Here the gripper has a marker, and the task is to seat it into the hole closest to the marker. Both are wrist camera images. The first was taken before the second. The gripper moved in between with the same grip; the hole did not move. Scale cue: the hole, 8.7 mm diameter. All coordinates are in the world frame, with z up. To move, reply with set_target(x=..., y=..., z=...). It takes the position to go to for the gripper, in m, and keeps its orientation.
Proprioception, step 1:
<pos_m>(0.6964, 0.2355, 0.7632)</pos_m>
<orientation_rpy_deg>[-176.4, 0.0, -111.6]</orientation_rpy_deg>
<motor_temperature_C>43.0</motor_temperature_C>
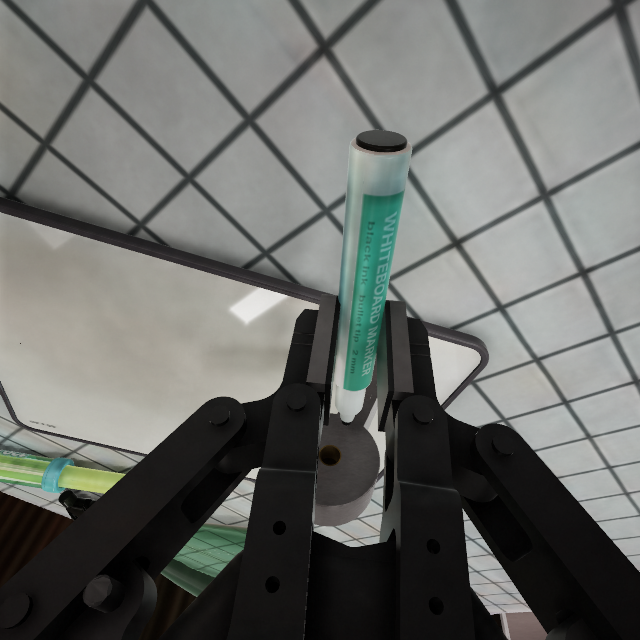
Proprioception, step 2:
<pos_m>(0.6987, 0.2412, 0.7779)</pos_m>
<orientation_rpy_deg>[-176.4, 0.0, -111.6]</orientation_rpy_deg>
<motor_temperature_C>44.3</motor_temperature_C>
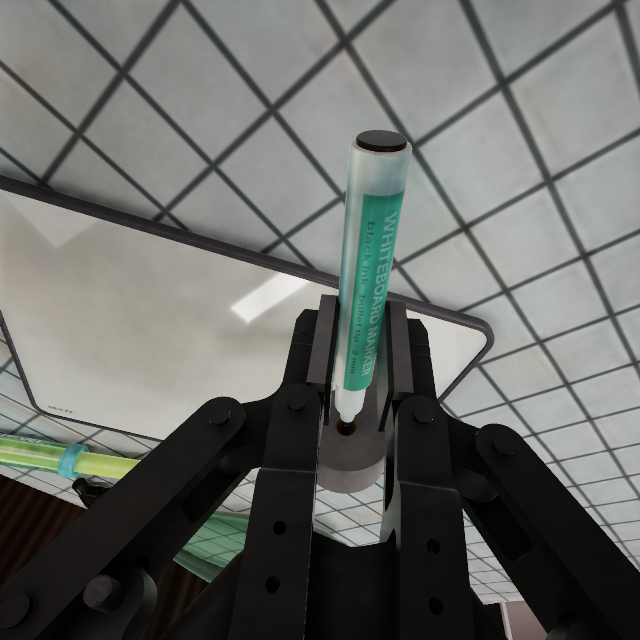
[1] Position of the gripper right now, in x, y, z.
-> (0.6987, 0.2412, 0.7779)
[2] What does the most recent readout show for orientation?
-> [-176.4, 0.0, -111.6]
